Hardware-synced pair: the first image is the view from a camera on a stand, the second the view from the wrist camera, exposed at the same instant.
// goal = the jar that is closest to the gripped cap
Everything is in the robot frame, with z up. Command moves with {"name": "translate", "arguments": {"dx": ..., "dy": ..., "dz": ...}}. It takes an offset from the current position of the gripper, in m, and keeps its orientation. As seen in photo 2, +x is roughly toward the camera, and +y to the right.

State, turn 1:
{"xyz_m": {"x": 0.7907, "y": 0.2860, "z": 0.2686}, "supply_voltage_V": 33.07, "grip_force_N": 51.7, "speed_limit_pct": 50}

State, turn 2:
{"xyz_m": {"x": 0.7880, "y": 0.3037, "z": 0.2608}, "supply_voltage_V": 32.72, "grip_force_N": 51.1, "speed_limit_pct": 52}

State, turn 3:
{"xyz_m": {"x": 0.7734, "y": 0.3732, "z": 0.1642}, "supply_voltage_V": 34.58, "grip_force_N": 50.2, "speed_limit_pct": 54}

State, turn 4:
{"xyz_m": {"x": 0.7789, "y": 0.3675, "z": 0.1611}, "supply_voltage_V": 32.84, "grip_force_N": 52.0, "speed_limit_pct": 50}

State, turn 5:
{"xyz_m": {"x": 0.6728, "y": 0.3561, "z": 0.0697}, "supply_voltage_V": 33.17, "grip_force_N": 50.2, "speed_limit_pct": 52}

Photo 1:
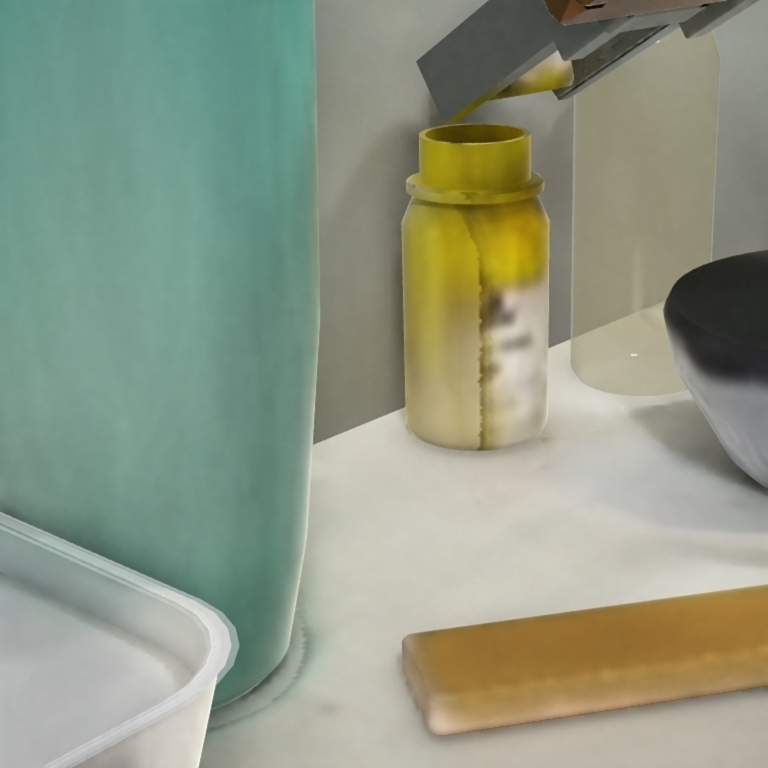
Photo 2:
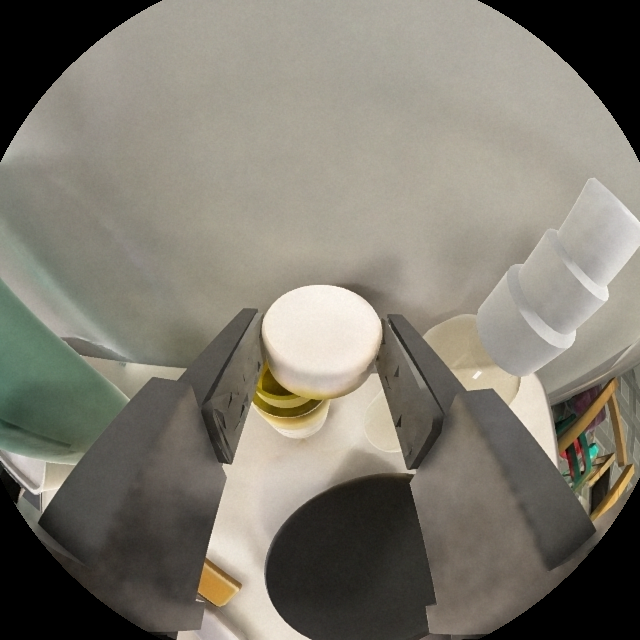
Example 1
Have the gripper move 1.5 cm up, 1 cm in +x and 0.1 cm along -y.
{"name": "translate", "arguments": {"dx": 0.0100, "dy": -0.0010, "dz": 0.0150}}

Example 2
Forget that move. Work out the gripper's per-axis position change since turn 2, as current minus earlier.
{"x": -0.1152, "y": 0.0524, "z": -0.1911}
